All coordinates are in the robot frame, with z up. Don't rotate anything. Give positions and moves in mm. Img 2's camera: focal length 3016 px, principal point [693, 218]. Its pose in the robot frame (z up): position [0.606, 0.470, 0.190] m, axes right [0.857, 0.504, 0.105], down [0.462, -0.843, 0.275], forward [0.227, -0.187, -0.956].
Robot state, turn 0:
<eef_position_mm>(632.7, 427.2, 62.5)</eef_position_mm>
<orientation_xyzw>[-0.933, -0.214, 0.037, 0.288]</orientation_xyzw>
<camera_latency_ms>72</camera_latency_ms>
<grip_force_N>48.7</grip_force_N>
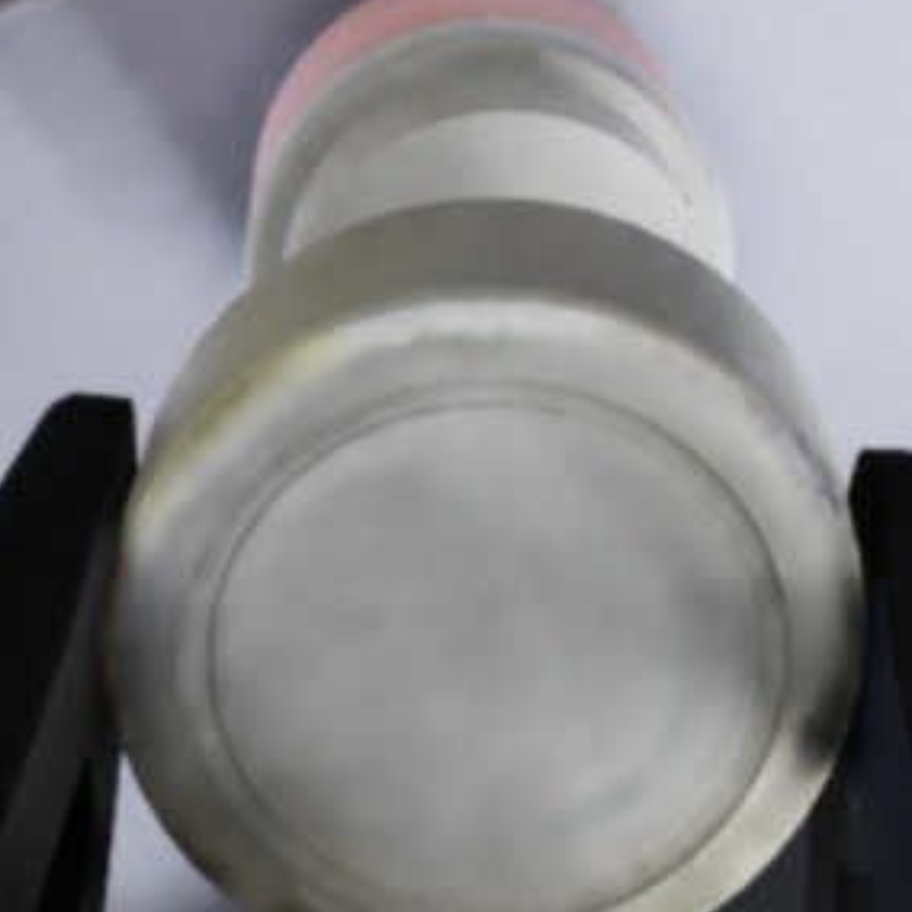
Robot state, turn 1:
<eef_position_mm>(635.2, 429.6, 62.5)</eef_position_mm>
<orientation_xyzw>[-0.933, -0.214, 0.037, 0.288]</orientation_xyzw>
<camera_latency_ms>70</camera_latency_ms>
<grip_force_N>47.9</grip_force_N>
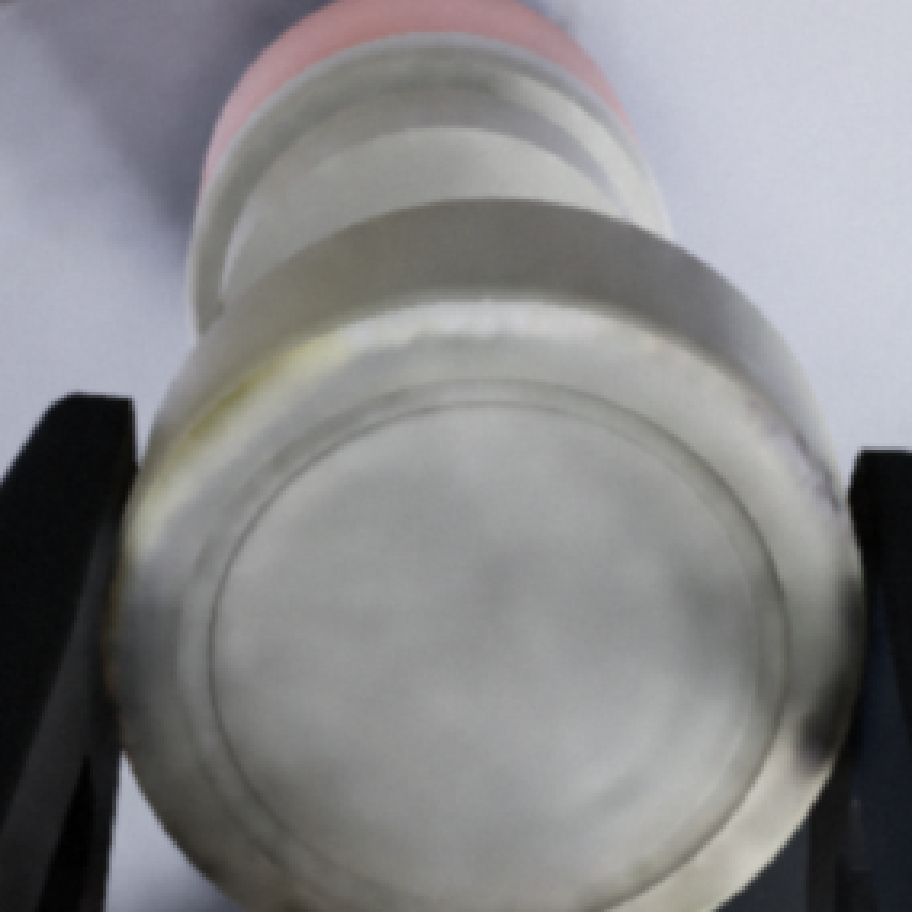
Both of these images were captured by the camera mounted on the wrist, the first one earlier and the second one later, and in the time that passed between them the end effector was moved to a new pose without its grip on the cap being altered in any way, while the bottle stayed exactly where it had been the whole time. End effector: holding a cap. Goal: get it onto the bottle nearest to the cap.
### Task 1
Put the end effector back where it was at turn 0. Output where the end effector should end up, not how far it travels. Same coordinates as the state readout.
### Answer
(632.7, 427.2, 62.5)
